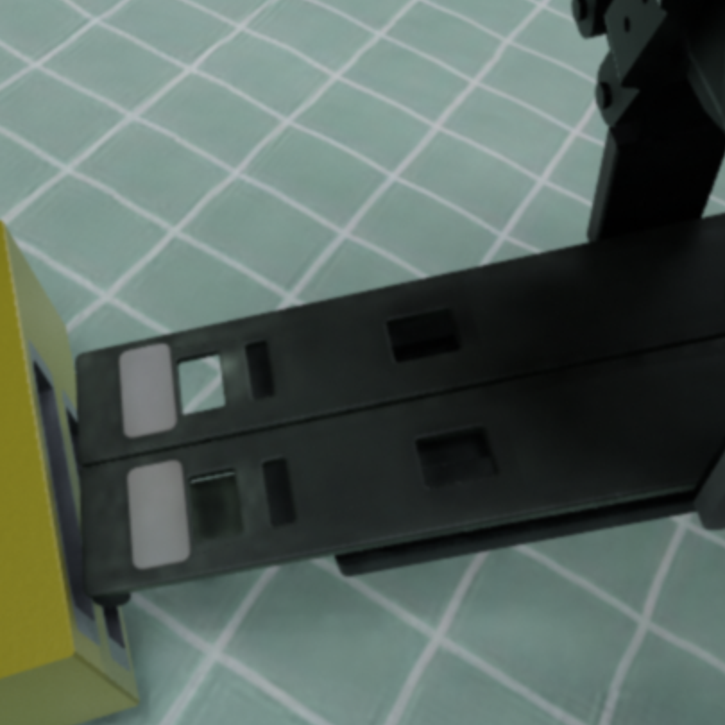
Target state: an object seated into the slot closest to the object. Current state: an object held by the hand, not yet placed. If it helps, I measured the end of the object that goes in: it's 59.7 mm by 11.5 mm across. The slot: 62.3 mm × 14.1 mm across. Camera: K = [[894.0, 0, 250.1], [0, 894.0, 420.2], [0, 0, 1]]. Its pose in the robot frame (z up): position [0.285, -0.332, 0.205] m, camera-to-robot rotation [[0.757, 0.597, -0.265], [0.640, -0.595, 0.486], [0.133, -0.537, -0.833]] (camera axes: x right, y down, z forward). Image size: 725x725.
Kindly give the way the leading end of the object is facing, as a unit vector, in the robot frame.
[-0.65, -0.69, -0.32]
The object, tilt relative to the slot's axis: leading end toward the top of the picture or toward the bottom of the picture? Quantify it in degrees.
6° up
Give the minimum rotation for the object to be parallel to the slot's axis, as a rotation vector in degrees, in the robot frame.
[-3, -1, 8]
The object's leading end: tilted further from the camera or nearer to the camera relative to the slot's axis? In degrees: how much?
5° further
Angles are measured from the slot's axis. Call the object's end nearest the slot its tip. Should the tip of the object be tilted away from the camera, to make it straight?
No
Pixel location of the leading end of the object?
[86, 475]
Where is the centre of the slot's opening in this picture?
[62, 483]
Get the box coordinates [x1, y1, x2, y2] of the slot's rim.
[31, 356, 95, 623]
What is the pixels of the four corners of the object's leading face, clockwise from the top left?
[74, 354], [88, 374], [98, 610], [83, 597]
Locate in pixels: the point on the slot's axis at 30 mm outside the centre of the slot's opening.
[190, 443]
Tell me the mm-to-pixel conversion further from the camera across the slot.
1.0
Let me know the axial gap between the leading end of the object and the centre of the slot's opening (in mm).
6
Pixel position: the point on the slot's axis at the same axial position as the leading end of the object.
[86, 476]
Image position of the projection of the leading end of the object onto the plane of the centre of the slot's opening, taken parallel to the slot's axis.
[62, 483]
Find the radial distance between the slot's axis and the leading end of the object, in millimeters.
0
